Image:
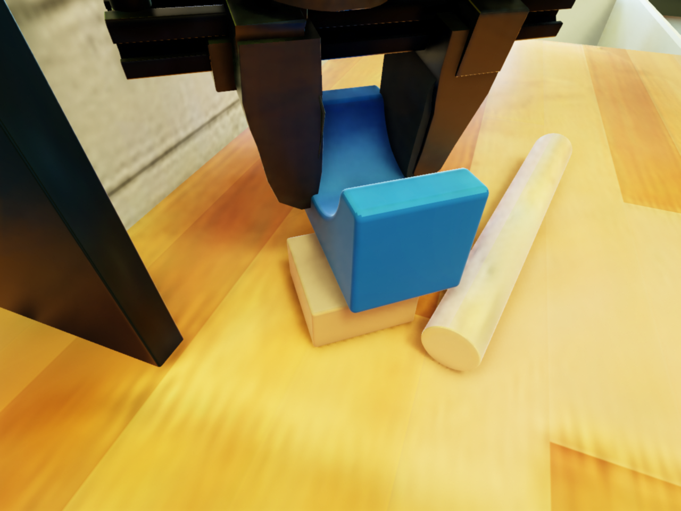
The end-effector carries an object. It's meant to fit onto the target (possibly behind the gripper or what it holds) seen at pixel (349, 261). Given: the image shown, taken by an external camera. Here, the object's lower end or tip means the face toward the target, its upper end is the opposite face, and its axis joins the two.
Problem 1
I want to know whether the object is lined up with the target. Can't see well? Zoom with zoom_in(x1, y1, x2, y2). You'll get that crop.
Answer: zoom_in(290, 70, 620, 400)
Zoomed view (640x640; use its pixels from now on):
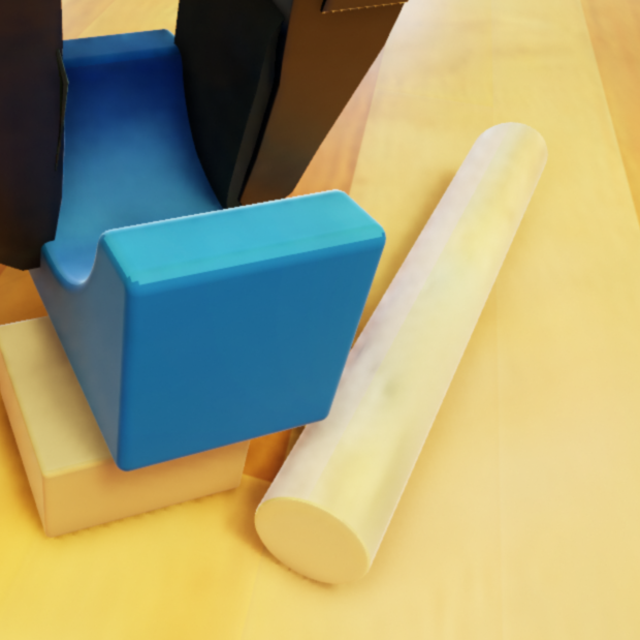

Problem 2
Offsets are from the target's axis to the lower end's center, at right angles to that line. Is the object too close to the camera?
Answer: No.

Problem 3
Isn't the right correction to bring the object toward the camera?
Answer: Yes

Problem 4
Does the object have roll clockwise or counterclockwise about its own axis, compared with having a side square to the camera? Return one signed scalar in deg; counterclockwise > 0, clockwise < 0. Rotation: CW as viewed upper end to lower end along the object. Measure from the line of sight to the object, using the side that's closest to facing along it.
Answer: 23.7

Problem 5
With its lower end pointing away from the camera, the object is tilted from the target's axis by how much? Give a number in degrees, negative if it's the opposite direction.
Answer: -0.6

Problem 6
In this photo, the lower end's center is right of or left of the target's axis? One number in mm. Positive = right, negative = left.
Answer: 3.1

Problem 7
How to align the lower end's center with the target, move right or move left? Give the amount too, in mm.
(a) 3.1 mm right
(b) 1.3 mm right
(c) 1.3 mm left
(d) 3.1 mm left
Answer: d
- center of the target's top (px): (116, 371)
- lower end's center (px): (141, 304)
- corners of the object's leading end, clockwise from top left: (1, 215), (155, 189), (330, 424), (119, 480)
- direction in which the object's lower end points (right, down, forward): [-0.02, 0.73, 0.69]
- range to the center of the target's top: 10.6 cm
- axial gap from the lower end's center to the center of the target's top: 1.7 mm
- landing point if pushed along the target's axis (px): (140, 312)
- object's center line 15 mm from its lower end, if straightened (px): (146, 220)
